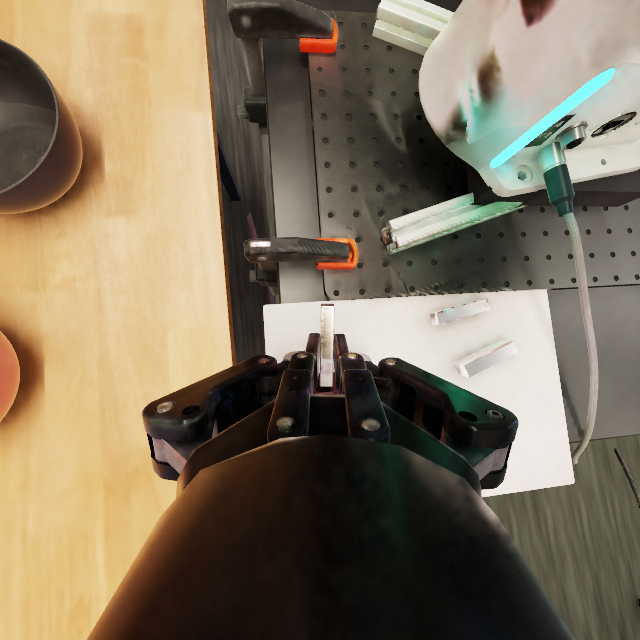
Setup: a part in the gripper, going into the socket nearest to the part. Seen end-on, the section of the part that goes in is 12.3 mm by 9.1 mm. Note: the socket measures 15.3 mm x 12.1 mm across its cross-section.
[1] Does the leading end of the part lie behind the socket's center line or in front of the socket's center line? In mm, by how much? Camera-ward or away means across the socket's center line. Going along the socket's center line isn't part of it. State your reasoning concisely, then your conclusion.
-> Leading end at (326, 383), socket at (323, 385)
Gap along the axis ≈ 1.3 mm
Pushed straight in, it lands at (326, 385)
Its miss has a component of 0.2 px away from the viewer
Scale that way ≈ 0.85 px/mm
Offset = 0.2 / 0.85 = 0.2 mm
Answer: 0.2 mm behind

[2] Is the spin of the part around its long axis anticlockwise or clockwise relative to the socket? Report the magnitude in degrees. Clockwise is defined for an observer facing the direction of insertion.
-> 8° clockwise

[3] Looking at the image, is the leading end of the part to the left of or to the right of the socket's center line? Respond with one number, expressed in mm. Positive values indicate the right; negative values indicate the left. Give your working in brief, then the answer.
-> Leading end at (326, 383), socket at (323, 385)
Gap along the axis ≈ 1.3 mm
Pushed straight in, it lands at (326, 385)
Its miss has a component of 2.3 px to the right
Scale that way ≈ 1.39 px/mm
Offset = 2.3 / 1.39 = 1.7 mm
Answer: 1.7

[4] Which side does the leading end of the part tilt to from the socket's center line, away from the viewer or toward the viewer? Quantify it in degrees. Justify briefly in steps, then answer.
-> If it were straight, the part would be seen about 54° from end-on
It's seen about 64° from end-on
Its back end leans 64 - 54 = 10° away from the viewer, so its leading end points toward the viewer
Answer: 10° toward

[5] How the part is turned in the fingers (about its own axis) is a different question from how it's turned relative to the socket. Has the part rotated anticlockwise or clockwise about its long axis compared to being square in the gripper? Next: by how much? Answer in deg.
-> 1° anticlockwise
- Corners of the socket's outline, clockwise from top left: (314, 379), (330, 378), (334, 391), (316, 392)
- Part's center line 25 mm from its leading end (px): (326, 350)
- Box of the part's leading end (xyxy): [319, 380, 332, 387]
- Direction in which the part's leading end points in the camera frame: [-0.01, 0.98, 0.20]
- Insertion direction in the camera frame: [0.00, 0.93, 0.38]
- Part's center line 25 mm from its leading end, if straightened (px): (326, 353)
